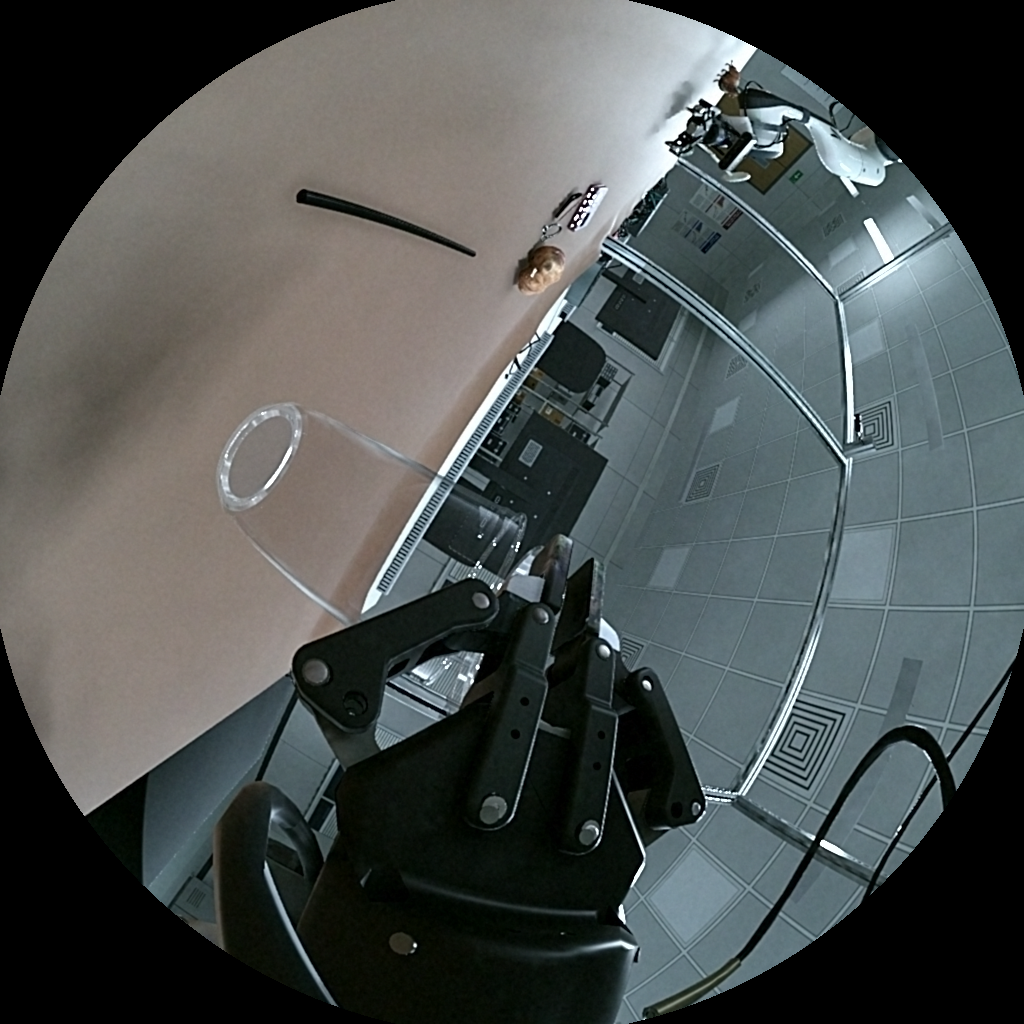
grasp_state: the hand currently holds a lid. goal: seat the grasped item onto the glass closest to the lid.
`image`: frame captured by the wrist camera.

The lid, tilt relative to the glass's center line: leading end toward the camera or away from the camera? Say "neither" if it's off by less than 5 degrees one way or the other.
neither

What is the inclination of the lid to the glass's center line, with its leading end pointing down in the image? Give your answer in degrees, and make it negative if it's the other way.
+2

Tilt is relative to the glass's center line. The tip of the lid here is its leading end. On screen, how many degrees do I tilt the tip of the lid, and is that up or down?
2°, up
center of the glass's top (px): [473, 599]
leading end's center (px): [491, 632]
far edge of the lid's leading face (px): [478, 622]
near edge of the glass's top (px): [491, 604]
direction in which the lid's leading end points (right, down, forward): [-0.86, -0.50, -0.09]
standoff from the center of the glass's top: 16 mm
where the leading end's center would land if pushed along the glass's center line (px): [463, 616]
